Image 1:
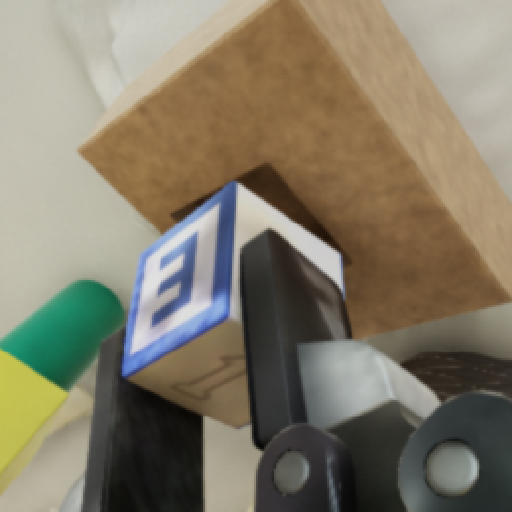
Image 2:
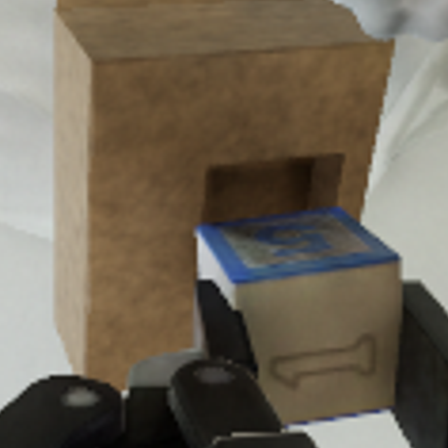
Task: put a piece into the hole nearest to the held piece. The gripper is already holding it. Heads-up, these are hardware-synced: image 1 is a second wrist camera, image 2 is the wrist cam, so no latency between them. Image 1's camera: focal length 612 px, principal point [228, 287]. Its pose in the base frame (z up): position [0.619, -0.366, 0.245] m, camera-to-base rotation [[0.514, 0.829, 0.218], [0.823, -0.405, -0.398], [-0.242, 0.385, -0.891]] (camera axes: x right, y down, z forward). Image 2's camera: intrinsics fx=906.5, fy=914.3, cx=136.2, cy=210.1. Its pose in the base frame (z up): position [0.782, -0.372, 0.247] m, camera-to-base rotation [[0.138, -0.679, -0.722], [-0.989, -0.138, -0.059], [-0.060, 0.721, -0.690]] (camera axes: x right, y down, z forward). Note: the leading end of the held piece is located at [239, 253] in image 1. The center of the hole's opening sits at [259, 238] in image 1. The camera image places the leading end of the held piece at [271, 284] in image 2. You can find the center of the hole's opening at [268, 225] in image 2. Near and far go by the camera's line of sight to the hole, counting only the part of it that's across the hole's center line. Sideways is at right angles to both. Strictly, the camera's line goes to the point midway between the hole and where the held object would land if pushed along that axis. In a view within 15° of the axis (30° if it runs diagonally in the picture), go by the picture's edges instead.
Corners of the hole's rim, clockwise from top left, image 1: [169, 214], [267, 161], [354, 263], [252, 298]
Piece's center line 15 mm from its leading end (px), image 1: [236, 313]
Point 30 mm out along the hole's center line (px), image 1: [215, 340]
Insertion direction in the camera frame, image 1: [0.32, -0.73, 0.61]
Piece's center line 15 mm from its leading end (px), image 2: [294, 313]
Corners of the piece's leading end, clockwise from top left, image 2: [195, 224], [340, 204], [343, 340], [205, 361]
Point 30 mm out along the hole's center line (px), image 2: [335, 306]
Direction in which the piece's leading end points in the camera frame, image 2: [-0.14, -0.29, 0.95]
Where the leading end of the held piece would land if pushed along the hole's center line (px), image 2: [247, 251]
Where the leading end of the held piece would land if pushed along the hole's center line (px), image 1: [256, 213]
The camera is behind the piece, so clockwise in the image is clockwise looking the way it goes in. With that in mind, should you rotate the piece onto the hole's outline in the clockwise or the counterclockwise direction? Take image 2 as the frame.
Rotate it in the clockwise direction.
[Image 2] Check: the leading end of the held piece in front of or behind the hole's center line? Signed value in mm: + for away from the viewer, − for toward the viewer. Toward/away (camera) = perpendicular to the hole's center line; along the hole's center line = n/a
2.0
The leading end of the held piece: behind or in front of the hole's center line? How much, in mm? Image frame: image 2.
Behind, 2.0 mm
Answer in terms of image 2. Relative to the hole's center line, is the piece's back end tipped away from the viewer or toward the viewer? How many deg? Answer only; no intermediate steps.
Toward, 16 degrees
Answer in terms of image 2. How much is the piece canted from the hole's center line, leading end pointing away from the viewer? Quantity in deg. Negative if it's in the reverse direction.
16
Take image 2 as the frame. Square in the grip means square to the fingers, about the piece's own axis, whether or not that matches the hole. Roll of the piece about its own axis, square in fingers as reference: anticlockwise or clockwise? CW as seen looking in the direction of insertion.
Anticlockwise
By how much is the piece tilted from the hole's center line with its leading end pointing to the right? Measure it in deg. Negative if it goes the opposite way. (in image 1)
-16
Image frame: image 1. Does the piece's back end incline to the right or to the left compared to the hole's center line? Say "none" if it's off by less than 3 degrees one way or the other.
Right
